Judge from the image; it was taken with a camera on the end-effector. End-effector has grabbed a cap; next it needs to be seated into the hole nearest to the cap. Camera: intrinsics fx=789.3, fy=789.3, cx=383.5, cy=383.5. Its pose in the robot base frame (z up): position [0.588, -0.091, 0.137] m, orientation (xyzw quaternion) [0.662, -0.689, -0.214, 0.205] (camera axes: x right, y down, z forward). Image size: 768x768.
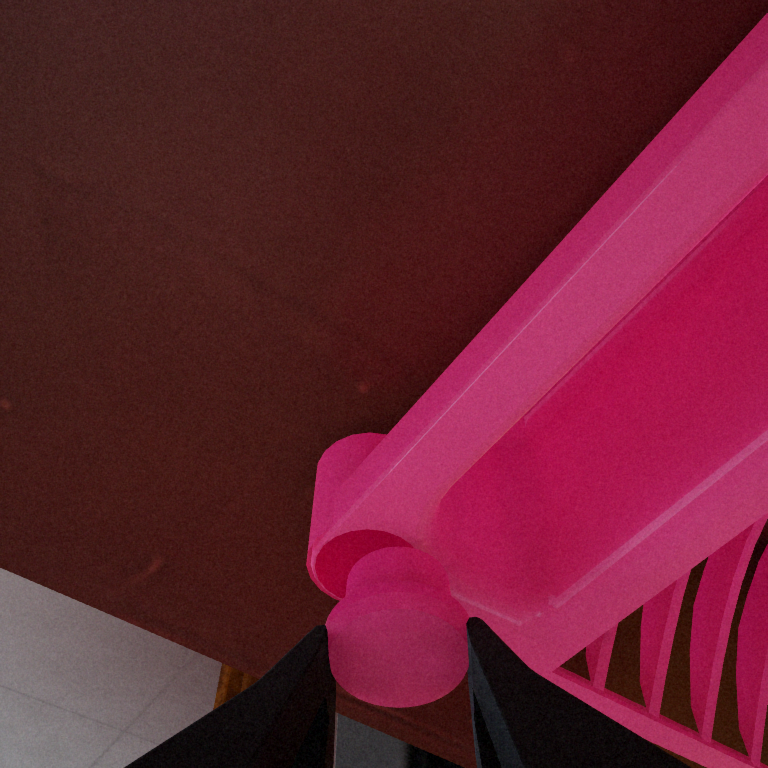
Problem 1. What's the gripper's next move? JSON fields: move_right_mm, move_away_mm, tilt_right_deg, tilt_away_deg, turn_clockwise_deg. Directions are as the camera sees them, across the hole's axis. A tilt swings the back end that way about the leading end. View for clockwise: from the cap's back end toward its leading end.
{"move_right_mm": -6.5, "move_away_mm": 2.3, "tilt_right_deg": 0, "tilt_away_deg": 5, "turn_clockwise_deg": 0}
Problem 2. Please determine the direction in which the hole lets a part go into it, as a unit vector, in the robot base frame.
[0.00, 0.00, -1.00]
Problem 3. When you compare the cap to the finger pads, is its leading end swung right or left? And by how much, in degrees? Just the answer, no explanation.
0°
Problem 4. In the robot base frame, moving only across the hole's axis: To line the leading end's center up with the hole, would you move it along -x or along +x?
-x
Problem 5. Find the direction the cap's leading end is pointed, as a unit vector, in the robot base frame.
[-0.09, 0.00, -1.00]
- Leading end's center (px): [398, 586]
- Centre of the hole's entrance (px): [368, 567]
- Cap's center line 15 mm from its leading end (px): [398, 640]
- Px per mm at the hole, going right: 4.5
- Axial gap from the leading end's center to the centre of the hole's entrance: 7.2 mm
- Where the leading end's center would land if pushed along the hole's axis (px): [397, 560]
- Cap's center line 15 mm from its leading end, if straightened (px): [399, 644]
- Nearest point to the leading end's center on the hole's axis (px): [367, 593]
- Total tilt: 5°
